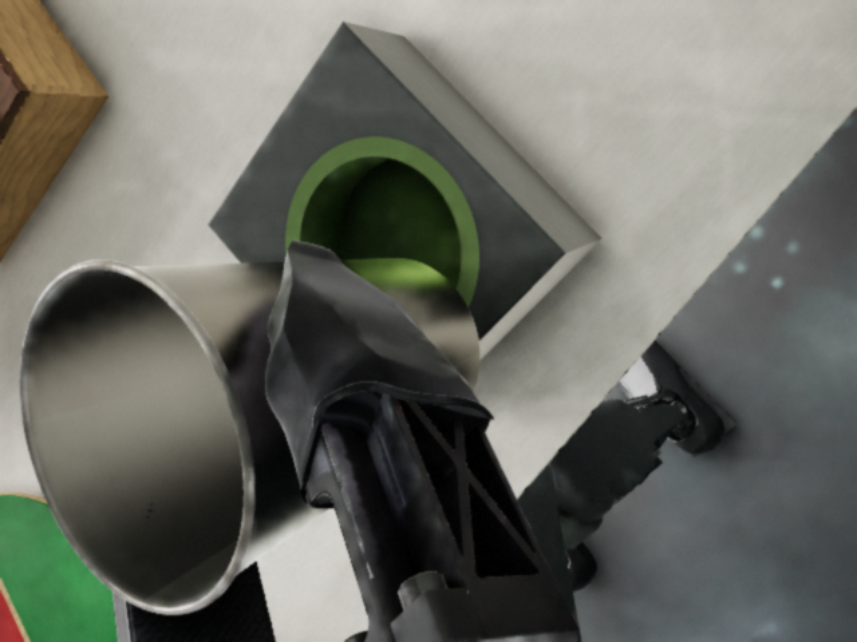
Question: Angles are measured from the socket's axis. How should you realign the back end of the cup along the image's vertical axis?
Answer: Tilt it down

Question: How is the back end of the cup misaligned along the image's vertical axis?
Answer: Tilted up

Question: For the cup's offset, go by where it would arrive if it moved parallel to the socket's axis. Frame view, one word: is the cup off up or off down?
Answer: down

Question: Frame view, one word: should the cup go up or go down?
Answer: up

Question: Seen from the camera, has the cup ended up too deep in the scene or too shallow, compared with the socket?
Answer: Too shallow

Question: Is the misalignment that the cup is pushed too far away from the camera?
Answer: No

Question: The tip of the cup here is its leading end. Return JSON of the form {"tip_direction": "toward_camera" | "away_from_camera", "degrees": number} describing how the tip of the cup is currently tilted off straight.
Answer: {"tip_direction": "toward_camera", "degrees": 6}

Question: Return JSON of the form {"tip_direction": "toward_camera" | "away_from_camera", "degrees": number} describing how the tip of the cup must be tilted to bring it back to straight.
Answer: {"tip_direction": "away_from_camera", "degrees": 6}
